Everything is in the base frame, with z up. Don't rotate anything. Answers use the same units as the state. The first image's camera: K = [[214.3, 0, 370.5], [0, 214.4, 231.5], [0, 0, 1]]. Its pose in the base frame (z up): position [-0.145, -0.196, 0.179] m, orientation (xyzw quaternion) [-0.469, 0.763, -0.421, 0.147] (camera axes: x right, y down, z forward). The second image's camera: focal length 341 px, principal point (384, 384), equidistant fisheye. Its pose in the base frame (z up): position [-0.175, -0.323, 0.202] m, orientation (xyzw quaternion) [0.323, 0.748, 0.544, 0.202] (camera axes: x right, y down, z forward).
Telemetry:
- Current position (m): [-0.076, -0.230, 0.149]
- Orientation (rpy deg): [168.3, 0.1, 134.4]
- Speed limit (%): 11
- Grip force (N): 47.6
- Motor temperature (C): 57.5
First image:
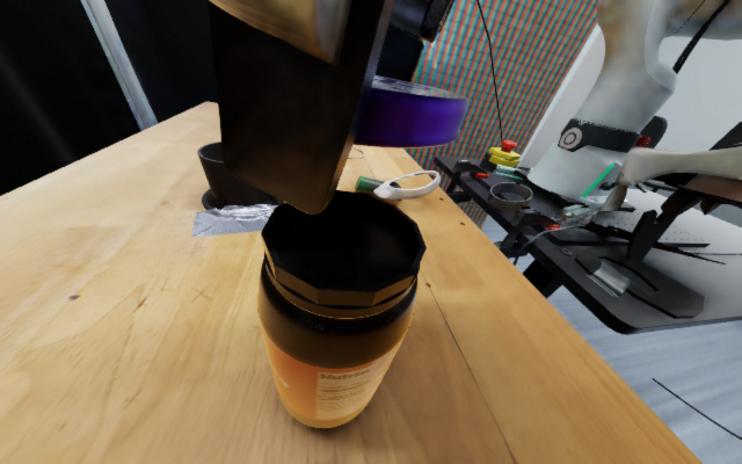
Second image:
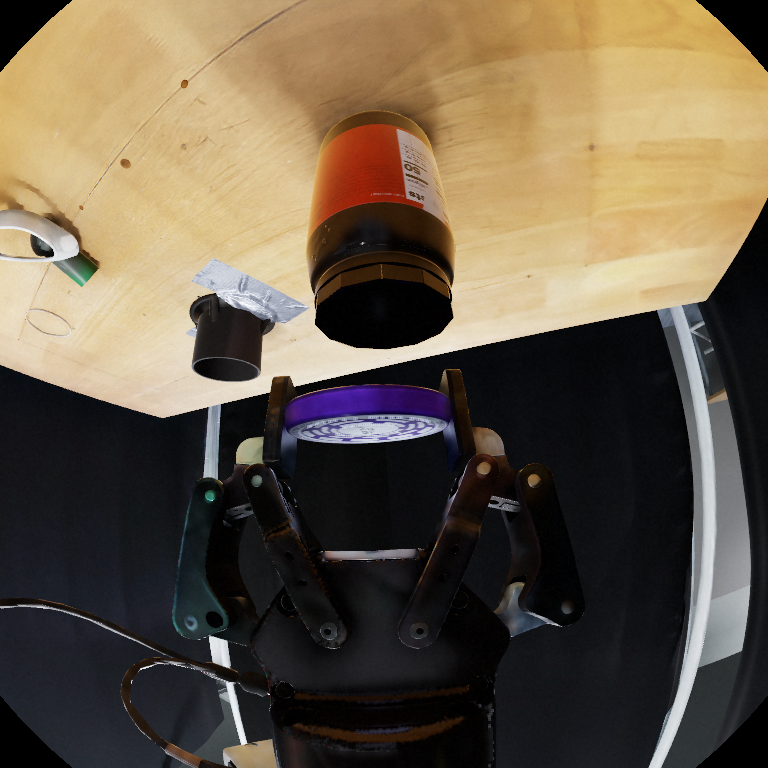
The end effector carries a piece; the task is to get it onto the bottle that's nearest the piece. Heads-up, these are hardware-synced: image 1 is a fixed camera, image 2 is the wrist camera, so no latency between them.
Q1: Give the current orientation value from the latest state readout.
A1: [168.3, 0.1, 134.4]
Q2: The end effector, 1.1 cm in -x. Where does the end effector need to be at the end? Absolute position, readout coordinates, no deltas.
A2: [-0.087, -0.230, 0.149]
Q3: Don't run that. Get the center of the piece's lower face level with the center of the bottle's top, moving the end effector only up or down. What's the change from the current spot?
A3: [0.000, 0.000, -0.037]
